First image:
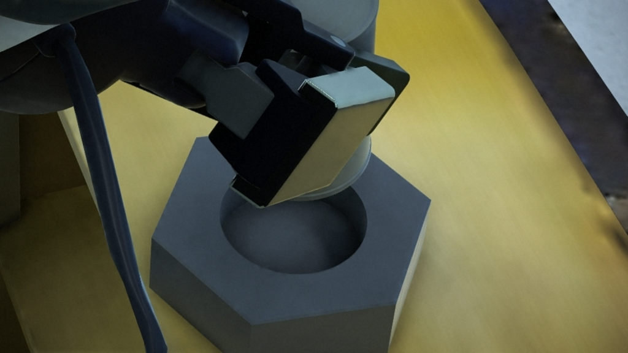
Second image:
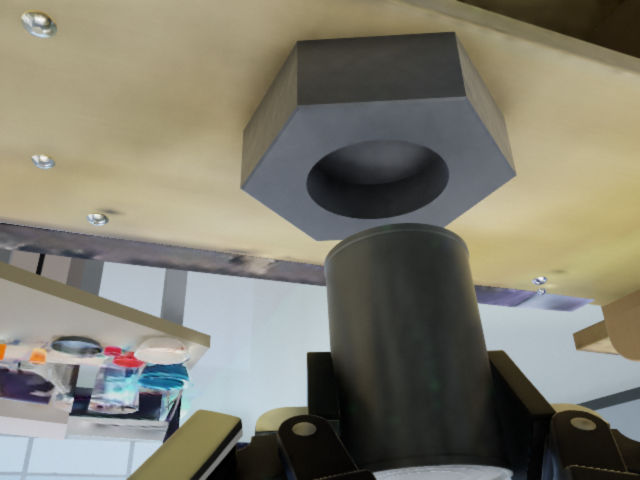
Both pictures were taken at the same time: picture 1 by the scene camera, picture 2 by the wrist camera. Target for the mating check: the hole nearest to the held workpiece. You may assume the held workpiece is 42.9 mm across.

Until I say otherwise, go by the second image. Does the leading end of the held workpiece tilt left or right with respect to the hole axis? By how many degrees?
left, 2°

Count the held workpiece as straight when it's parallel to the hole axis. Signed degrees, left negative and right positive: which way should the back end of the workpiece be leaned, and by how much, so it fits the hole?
-2°

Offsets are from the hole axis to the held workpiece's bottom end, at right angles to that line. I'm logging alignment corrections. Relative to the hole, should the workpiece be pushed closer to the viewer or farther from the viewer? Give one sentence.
It should be pushed closer to the viewer.

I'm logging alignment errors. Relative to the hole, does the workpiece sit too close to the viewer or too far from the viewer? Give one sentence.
It sits too far from the viewer.

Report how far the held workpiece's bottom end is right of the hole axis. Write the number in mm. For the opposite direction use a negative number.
3.6

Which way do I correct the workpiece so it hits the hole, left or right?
left

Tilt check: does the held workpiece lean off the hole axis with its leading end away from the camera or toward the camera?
away
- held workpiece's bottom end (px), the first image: (298, 146)
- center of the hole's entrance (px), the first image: (293, 217)
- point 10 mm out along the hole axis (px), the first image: (296, 195)
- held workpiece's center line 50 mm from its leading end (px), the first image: (301, 26)
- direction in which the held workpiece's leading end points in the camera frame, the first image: [-0.02, 0.66, 0.75]
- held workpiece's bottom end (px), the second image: (395, 262)
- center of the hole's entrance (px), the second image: (377, 183)
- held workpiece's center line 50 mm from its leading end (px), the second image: (417, 433)
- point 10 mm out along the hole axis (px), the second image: (379, 210)
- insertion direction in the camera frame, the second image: [-0.02, -0.88, 0.47]
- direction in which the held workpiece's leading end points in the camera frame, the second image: [-0.04, -0.85, 0.52]
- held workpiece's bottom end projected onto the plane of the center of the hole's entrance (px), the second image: (388, 187)
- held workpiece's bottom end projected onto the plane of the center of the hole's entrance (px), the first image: (291, 205)

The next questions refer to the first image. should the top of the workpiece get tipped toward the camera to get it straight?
no
